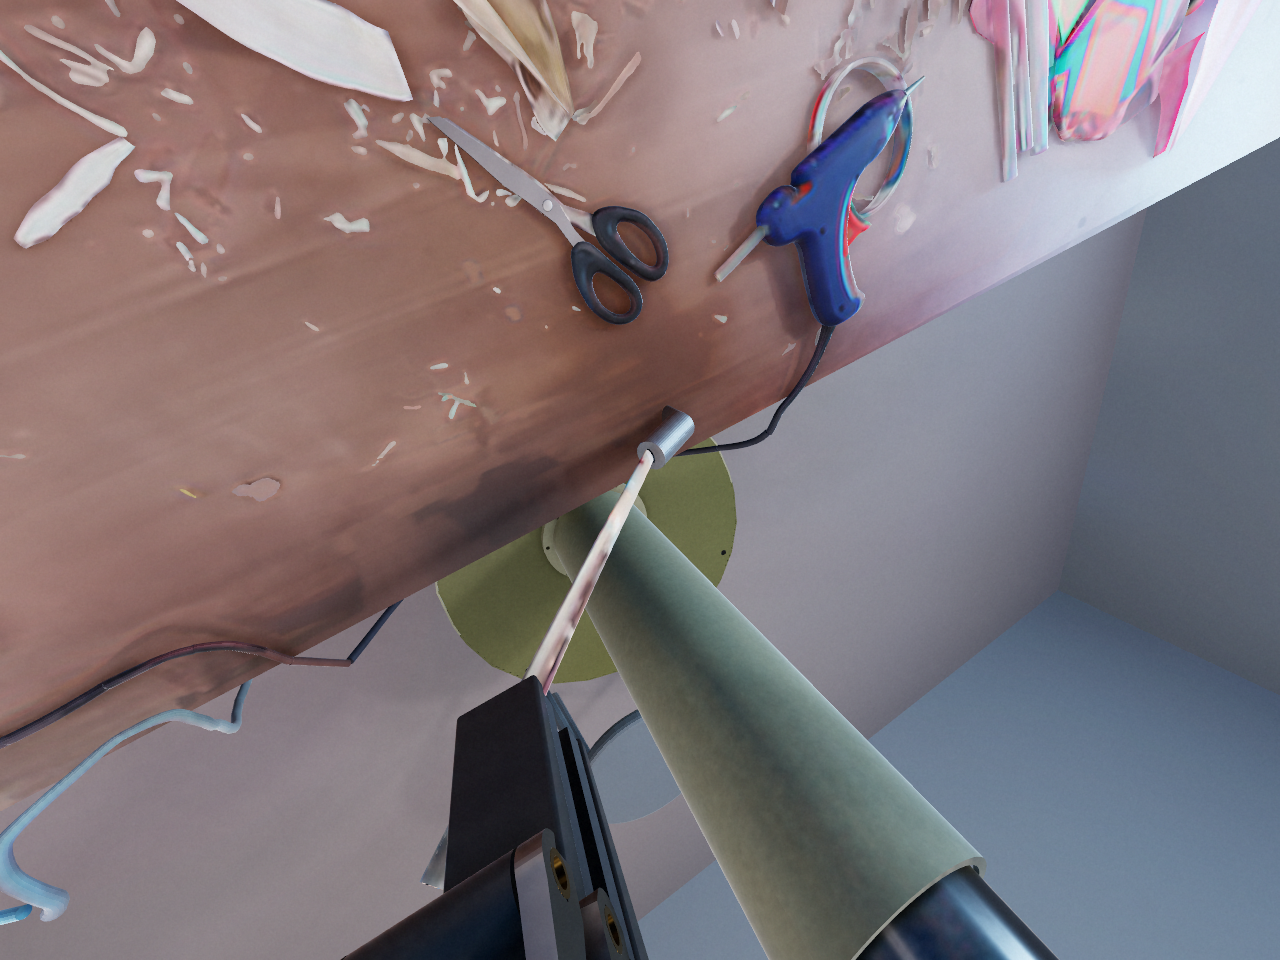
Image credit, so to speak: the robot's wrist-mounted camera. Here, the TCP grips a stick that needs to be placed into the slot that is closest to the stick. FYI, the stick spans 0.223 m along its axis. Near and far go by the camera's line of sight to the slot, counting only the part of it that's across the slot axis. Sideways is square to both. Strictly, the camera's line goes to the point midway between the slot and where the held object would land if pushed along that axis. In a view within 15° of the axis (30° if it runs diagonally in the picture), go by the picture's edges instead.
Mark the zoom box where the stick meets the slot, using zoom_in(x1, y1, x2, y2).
zoom_in(580, 410, 680, 510)
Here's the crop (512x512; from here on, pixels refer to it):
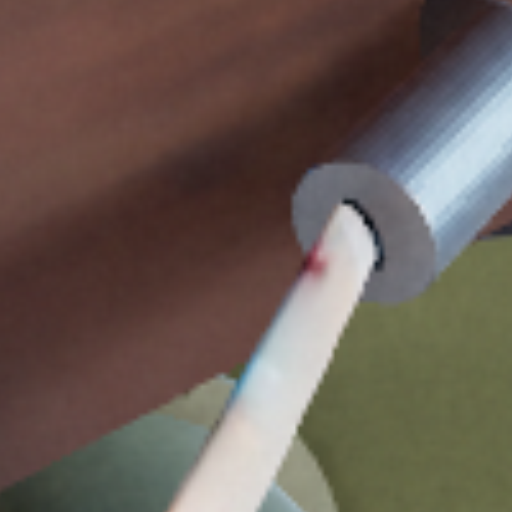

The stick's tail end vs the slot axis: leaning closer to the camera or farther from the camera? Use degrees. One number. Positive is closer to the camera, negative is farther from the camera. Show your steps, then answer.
Leading end at (356,231)
50 mm back along its center line: (256,435)
If it were straight, that would be at (136,455)
The difference has a component of 80.5 px closer to the camera
At about 5.96 px/mm, that's 80.5 / 5.96 = 13.5 mm
Its tail end leans asin(13.5 / 50) = 16° that way, so its leading end points farther from the camera
So: 16

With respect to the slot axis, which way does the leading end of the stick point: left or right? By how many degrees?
Left, 9 degrees

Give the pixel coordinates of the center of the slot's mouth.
(363,234)

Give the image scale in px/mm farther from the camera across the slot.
5.8

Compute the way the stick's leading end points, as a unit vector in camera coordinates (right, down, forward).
[0.23, -0.48, 0.85]

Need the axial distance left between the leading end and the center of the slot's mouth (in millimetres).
2.9 mm

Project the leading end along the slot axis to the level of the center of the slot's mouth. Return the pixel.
(367,219)
